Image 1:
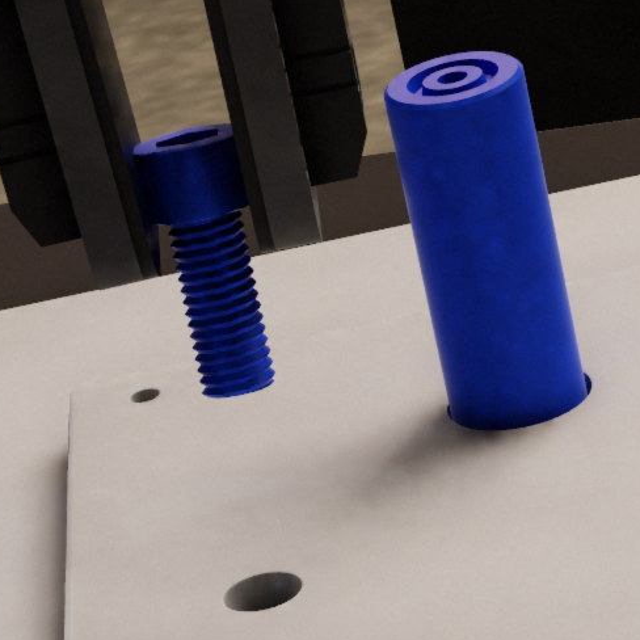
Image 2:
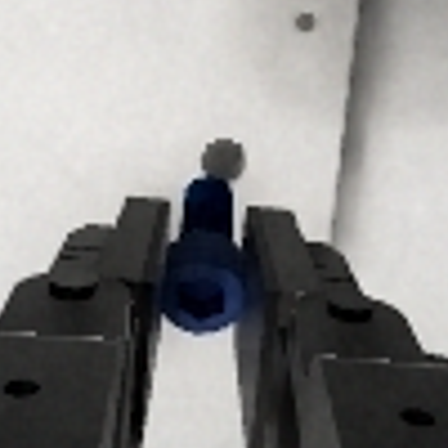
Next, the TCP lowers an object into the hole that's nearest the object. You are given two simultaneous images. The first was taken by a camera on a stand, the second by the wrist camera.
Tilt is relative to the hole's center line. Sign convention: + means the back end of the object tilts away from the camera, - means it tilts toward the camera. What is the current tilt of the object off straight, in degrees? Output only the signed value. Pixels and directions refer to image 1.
+11
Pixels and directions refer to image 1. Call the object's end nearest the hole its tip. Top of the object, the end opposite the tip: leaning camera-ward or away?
Away
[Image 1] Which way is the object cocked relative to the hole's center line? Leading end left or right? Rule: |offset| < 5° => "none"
none
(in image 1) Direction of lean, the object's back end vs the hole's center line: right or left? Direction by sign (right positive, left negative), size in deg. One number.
1
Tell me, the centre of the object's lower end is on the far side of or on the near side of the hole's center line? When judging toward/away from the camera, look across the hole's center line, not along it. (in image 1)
near side
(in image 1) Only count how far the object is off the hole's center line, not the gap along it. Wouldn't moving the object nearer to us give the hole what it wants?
No
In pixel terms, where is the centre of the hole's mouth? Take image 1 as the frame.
(262, 591)
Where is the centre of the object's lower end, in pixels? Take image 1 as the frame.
(239, 388)
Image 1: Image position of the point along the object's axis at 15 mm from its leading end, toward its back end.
(211, 255)
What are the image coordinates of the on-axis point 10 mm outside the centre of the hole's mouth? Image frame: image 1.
(243, 512)
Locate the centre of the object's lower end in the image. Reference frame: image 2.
(208, 194)
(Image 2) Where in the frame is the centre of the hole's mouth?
(224, 161)
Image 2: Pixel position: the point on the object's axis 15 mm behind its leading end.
(205, 245)
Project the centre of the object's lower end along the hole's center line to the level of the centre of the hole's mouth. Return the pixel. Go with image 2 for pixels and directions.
(210, 148)
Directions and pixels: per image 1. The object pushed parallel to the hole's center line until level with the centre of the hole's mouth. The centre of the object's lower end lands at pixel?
(288, 595)
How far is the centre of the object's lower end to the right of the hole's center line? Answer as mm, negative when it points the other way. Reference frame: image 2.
-2.7
